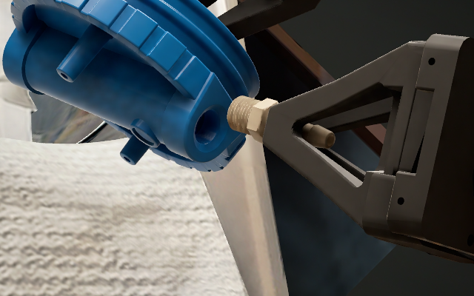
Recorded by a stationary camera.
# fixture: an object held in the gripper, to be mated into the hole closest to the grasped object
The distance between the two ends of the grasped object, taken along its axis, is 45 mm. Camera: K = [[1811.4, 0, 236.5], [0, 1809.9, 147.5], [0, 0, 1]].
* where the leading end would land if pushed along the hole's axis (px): (210,101)
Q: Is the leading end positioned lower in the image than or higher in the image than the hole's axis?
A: higher
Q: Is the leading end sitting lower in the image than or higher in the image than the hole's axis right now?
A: higher
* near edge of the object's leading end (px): (227,108)
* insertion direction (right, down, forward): [-0.72, -0.30, 0.63]
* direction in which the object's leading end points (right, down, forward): [-0.74, -0.24, 0.63]
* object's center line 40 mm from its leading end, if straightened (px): (318,144)
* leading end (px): (238,112)
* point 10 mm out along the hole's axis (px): (230,136)
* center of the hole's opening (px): (211,128)
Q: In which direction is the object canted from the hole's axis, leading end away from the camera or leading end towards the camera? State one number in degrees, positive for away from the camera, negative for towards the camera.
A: 0
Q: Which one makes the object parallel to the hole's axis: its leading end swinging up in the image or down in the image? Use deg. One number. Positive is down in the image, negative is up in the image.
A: -4
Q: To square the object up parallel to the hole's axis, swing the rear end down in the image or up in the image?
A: down
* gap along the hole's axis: 14.6 mm
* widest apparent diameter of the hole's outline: 45 px
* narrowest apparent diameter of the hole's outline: 29 px
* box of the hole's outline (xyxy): [195, 106, 227, 150]
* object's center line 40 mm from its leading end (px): (320,137)
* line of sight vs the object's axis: 51°
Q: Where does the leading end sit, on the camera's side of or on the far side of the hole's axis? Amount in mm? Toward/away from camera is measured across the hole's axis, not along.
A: camera's side, 6.5 mm
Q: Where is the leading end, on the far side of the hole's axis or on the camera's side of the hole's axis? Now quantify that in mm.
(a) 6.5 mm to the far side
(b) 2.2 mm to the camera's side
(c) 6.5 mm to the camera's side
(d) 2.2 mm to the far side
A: c
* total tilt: 4°
